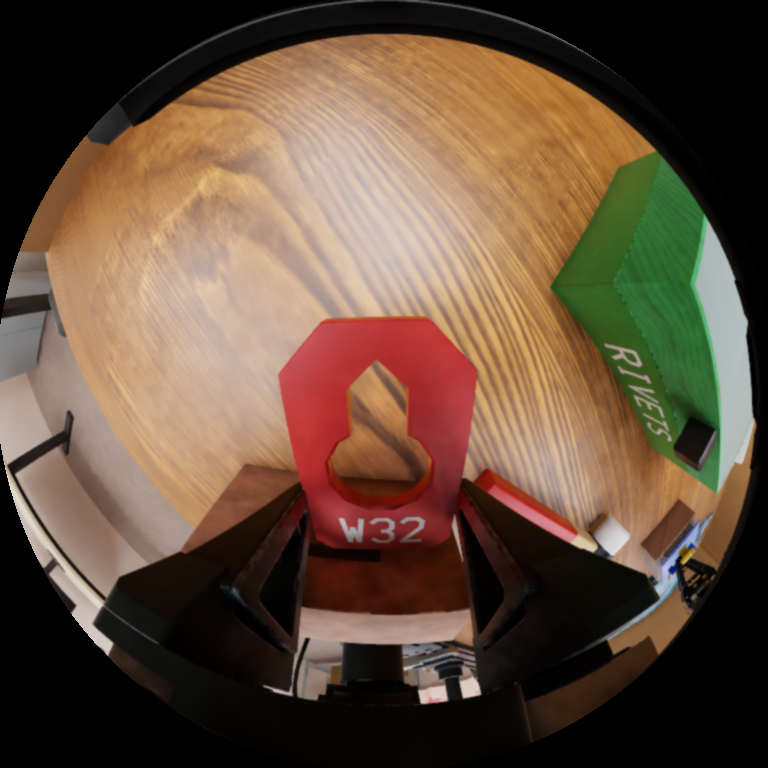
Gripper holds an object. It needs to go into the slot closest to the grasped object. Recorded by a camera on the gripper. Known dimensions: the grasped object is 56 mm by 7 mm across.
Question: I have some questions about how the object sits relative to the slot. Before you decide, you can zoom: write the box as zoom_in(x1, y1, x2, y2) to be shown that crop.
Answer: zoom_in(120, 240, 490, 610)
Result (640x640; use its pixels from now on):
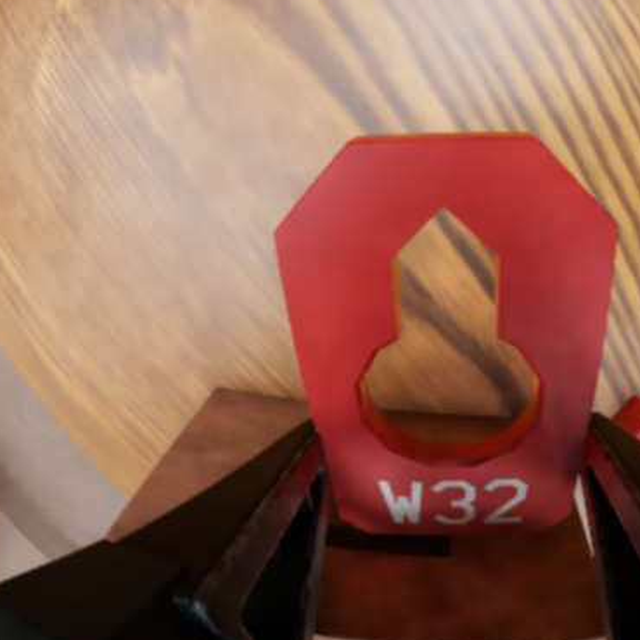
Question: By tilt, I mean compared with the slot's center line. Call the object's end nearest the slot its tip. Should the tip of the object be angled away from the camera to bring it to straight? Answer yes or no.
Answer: no
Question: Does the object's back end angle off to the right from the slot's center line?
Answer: No
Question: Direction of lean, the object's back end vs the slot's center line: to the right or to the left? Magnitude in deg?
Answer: Left, 6°
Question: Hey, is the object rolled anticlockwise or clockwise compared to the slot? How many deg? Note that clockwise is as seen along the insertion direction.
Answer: Clockwise, 1°
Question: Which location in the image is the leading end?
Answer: x=455, y=524
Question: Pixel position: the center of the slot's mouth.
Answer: x=344, y=537
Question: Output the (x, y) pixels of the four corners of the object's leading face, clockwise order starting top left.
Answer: x=366, y=512, x=544, y=510, x=548, y=531, x=362, y=533
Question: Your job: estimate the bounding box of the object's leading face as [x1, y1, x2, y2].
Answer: [362, 510, 548, 533]
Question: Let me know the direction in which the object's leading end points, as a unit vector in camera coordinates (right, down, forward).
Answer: [0.02, 0.93, 0.36]
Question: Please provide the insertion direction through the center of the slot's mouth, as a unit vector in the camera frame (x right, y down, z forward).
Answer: [-0.08, 0.96, 0.26]
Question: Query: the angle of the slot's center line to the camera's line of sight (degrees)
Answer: 39°
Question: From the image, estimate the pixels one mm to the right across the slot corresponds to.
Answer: 3.8
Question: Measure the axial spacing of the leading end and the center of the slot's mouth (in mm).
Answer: 8 mm
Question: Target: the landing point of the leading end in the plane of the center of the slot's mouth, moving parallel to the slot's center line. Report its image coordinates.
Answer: x=452, y=542
